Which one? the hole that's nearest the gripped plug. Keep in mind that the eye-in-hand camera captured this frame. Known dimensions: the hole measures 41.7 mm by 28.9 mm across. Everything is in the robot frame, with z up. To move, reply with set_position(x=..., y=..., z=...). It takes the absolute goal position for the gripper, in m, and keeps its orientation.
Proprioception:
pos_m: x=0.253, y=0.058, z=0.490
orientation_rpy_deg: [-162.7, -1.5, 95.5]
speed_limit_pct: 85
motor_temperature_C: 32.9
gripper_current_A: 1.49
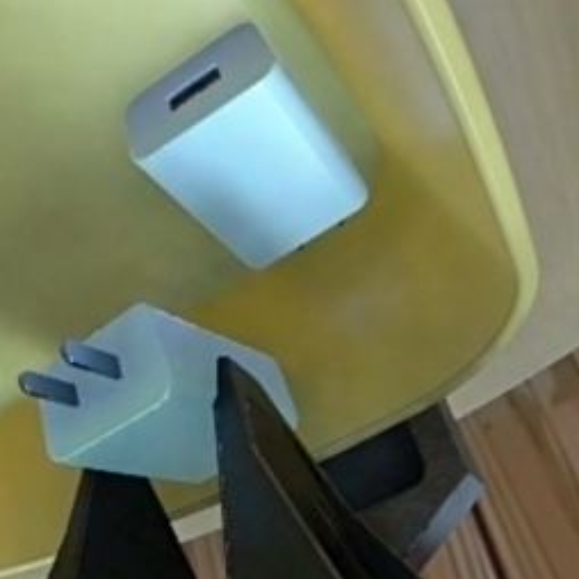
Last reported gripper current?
1.49 A
